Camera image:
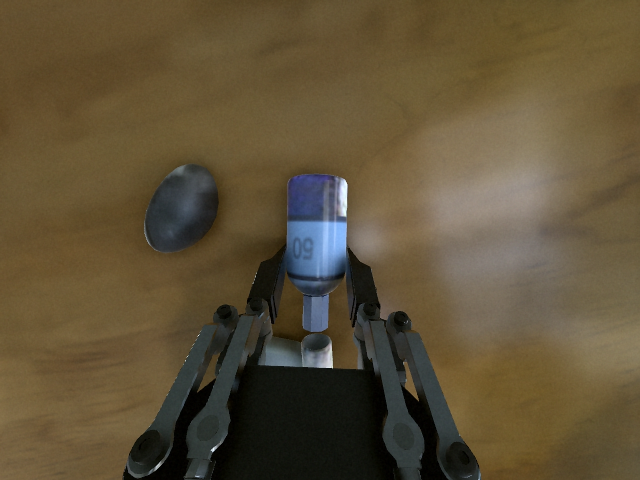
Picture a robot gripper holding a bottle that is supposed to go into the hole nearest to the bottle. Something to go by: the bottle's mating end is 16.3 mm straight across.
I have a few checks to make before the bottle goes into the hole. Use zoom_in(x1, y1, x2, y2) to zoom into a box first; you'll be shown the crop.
zoom_in(240, 210, 420, 390)
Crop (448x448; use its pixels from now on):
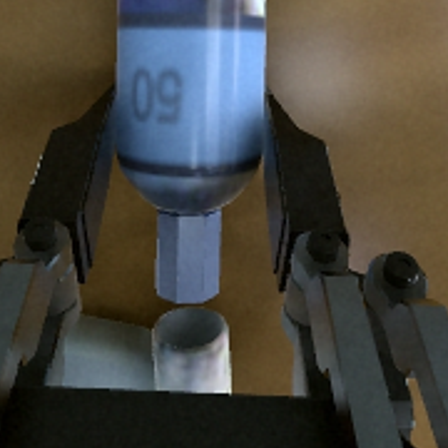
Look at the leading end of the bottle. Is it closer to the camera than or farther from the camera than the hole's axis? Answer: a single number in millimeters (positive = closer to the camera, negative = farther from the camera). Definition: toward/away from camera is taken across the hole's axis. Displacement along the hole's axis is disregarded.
+9.6
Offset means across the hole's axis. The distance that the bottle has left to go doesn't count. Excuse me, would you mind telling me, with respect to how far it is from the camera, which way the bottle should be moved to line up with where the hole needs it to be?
Farther from the camera
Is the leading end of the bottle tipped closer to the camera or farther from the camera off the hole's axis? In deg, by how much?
7 deg closer
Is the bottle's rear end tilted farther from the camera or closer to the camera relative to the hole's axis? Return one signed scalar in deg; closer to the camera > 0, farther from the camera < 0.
-7
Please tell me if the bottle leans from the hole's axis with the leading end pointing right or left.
Left
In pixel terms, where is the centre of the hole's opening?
(189, 326)
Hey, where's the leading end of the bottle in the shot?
(187, 288)
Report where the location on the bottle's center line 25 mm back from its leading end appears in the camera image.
(188, 197)
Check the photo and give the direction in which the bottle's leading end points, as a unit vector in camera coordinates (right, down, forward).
[-0.02, 1.00, 0.06]
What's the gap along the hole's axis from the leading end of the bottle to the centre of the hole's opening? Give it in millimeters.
18.0 mm
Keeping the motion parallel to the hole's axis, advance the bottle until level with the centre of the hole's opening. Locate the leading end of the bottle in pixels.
(190, 348)
